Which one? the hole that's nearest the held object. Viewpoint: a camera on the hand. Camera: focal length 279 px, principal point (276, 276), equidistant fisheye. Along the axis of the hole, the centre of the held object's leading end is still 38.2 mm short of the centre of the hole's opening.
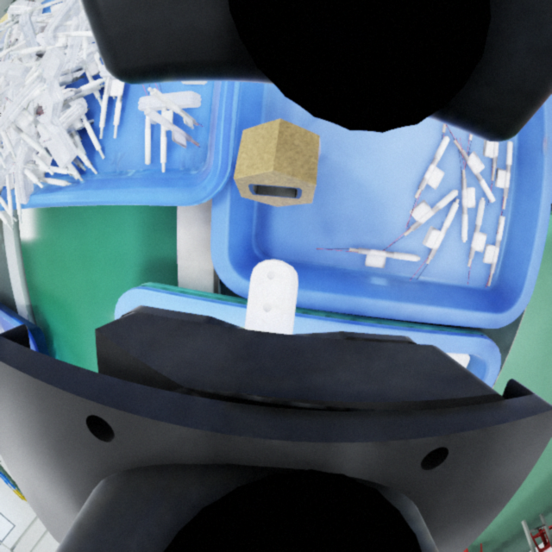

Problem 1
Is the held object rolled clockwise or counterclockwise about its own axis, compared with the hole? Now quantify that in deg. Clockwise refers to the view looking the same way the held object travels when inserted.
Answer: 18 deg counterclockwise
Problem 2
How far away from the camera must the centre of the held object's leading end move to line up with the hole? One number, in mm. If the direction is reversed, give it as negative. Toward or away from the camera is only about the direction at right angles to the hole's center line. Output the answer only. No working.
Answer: 8.9
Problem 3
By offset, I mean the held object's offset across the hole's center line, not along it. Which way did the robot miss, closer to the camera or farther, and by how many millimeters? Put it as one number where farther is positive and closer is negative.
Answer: -8.9 mm
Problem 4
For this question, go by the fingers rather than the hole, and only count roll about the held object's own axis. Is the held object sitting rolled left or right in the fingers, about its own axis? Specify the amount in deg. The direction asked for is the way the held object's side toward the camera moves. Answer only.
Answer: 23 deg left
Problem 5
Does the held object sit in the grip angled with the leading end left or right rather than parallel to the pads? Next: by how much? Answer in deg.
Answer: 0 deg
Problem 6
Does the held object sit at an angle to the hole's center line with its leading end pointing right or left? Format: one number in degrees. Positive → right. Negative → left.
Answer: 0
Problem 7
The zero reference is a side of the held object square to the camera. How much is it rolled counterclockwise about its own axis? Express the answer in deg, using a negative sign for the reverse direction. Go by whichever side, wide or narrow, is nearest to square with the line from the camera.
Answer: 22
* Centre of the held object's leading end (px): (276, 260)
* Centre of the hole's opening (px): (275, 191)
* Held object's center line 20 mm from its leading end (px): (271, 303)
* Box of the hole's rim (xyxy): [251, 184, 297, 197]
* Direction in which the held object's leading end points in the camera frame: [0.11, -0.99, 0.10]
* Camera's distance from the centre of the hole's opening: 14.9 cm
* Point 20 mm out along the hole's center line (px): (270, 227)
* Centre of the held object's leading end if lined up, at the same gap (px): (266, 262)
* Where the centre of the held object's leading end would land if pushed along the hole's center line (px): (285, 185)
